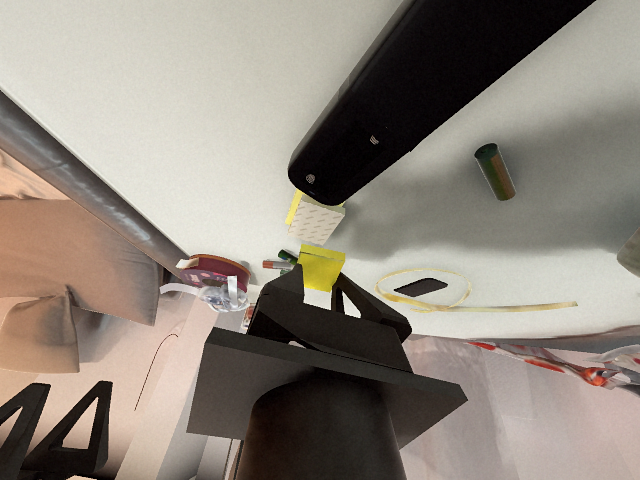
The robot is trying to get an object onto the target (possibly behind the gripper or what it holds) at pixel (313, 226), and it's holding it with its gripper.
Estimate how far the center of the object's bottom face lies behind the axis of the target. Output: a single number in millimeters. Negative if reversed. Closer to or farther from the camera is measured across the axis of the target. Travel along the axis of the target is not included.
+21

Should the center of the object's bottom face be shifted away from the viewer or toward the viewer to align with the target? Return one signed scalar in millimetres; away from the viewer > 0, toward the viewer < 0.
-21

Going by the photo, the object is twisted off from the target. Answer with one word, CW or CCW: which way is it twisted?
CCW

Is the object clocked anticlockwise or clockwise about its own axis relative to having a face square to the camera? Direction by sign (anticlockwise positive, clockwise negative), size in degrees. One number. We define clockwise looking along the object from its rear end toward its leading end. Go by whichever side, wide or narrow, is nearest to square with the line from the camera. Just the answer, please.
-7

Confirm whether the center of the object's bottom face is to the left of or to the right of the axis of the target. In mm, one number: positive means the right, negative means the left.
+9

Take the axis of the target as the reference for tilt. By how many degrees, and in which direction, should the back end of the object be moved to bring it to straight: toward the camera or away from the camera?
11°, away from the camera

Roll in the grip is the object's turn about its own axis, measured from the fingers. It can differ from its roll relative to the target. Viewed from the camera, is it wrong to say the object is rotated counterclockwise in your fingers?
No

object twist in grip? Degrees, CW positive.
-9°
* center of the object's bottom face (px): [317, 266]
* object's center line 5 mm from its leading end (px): [317, 270]
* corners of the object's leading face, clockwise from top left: [301, 243], [345, 252], [330, 284], [294, 277]
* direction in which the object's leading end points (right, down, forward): [0.10, -0.69, 0.71]
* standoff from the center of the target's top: 27 mm
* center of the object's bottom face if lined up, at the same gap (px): [309, 252]
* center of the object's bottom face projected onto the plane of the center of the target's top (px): [320, 241]
